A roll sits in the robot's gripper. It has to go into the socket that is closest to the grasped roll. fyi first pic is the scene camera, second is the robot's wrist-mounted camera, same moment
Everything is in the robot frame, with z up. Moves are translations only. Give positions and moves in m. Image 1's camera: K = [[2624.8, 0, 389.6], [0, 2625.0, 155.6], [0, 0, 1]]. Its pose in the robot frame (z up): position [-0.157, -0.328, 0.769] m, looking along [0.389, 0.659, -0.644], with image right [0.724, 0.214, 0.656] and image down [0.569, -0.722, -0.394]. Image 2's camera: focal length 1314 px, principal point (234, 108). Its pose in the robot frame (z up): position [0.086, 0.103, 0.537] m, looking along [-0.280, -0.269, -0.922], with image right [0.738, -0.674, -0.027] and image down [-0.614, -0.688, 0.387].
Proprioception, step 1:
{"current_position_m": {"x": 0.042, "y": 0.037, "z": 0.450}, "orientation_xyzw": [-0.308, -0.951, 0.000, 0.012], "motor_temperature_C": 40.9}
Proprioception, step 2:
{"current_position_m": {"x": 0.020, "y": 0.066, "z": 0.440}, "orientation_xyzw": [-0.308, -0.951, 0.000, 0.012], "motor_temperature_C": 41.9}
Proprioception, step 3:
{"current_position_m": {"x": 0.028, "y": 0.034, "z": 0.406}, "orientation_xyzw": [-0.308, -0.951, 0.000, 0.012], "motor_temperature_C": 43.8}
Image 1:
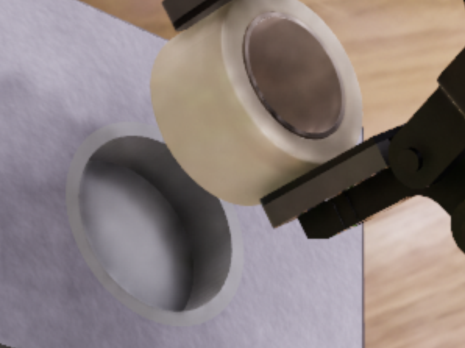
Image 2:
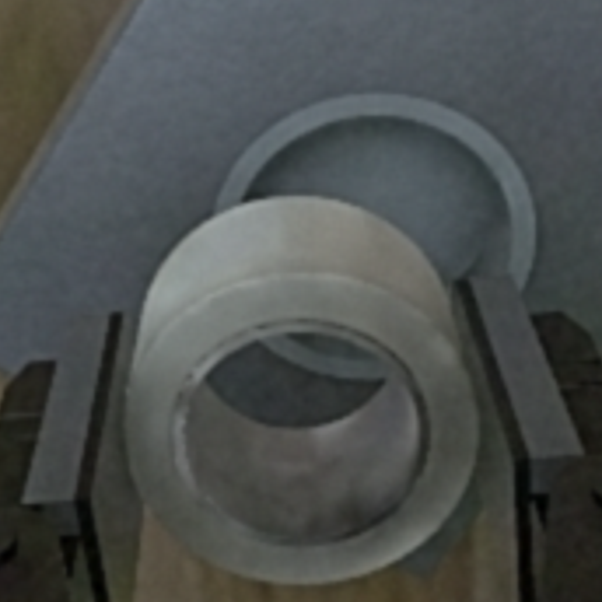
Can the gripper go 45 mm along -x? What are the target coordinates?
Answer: {"x": -0.017, "y": 0.034, "z": 0.406}
